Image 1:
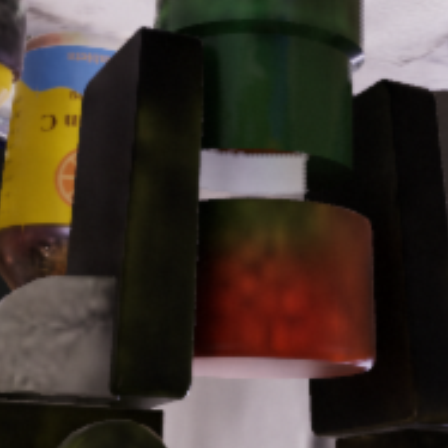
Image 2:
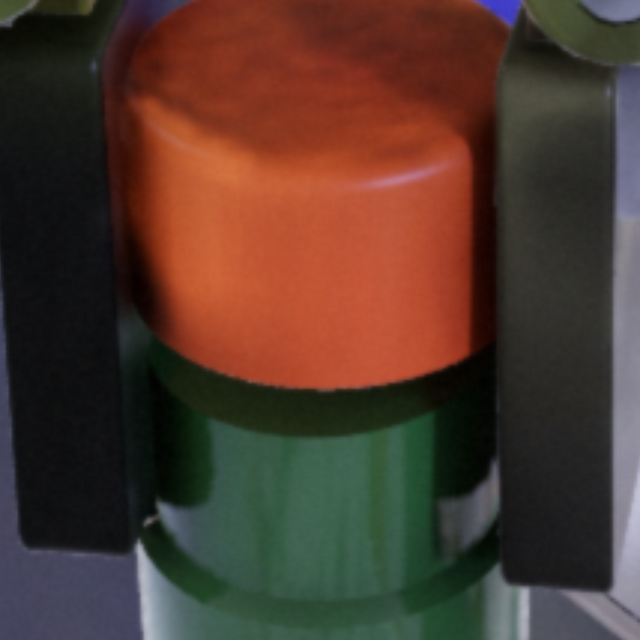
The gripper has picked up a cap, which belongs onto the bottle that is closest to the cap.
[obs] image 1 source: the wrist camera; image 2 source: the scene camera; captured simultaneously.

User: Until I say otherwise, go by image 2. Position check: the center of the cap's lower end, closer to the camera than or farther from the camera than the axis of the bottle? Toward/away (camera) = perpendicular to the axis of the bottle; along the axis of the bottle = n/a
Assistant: Closer
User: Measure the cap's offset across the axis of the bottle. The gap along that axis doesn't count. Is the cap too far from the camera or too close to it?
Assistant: Too close to the camera, by 1 mm.
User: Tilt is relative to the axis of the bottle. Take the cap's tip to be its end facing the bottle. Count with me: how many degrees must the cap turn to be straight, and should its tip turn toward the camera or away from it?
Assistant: 2 degrees, away from the camera.
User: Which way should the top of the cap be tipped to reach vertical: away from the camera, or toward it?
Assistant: toward
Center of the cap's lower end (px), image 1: (256, 223)
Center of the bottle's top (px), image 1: (254, 173)
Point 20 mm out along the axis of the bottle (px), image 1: (248, 363)
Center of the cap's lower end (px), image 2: (334, 273)
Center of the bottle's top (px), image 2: (322, 328)
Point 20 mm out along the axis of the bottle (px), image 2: (311, 64)
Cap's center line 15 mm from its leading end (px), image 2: (327, 68)
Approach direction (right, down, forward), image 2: [0.01, 0.86, 0.52]
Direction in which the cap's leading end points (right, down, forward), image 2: [0.01, 0.87, 0.48]
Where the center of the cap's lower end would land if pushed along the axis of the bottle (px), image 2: (336, 341)
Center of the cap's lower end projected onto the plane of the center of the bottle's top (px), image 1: (258, 177)
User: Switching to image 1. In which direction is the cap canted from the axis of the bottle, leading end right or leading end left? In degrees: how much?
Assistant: Left, 1°
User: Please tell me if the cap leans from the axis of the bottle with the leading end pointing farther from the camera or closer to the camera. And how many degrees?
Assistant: Farther, 2°
